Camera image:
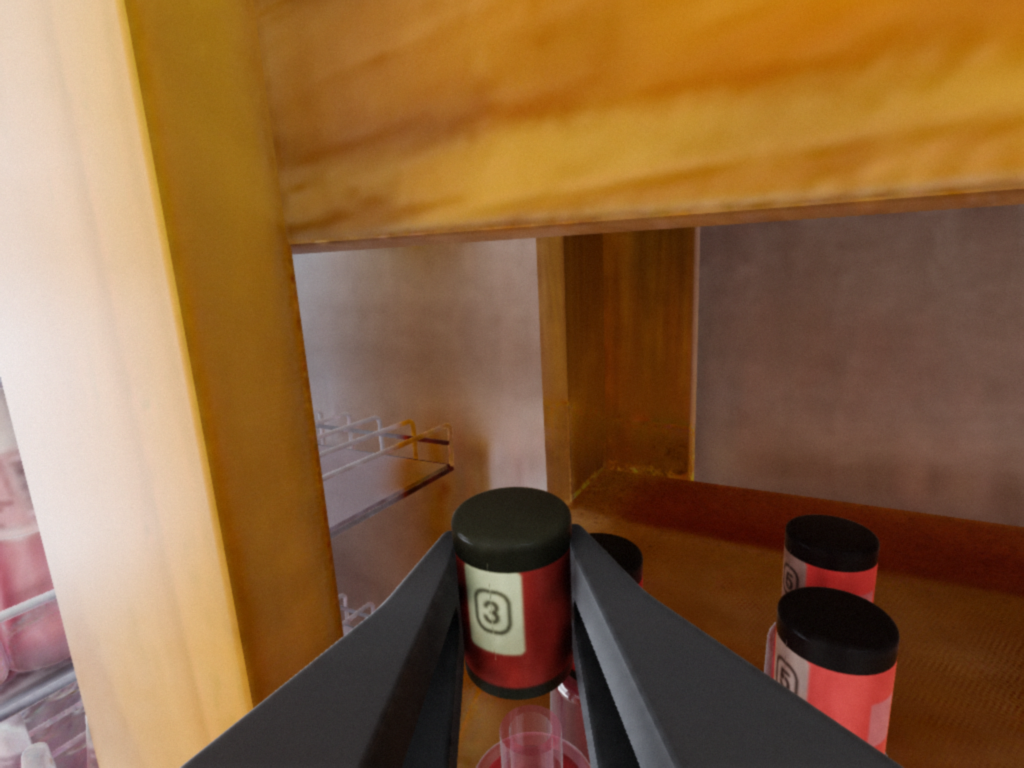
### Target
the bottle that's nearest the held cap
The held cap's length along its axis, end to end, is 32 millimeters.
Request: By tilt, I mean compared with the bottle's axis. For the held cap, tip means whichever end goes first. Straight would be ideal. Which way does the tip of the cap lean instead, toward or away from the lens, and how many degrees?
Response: Away from the lens, 3°

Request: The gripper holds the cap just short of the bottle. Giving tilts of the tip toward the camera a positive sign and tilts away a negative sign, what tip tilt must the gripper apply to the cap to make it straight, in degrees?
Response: +3°

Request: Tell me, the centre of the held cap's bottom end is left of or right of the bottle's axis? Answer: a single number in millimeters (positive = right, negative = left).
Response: -2

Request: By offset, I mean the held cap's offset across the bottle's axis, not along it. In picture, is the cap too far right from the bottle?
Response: No

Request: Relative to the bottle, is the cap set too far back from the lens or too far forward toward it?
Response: Too far forward toward the lens, 2 mm.

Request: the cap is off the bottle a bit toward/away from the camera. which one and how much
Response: toward, 2 mm
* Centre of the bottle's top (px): (530, 728)
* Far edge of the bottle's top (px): (529, 704)
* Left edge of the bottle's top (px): (499, 730)
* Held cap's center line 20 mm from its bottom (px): (514, 567)
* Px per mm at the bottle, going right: 4.8
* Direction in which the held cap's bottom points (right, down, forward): [0.05, 0.96, 0.27]
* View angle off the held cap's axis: 48°
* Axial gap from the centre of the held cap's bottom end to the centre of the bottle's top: 19 mm
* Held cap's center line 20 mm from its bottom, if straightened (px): (514, 564)
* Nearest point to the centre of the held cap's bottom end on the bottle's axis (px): (526, 650)
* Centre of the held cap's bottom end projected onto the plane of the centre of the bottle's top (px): (523, 735)
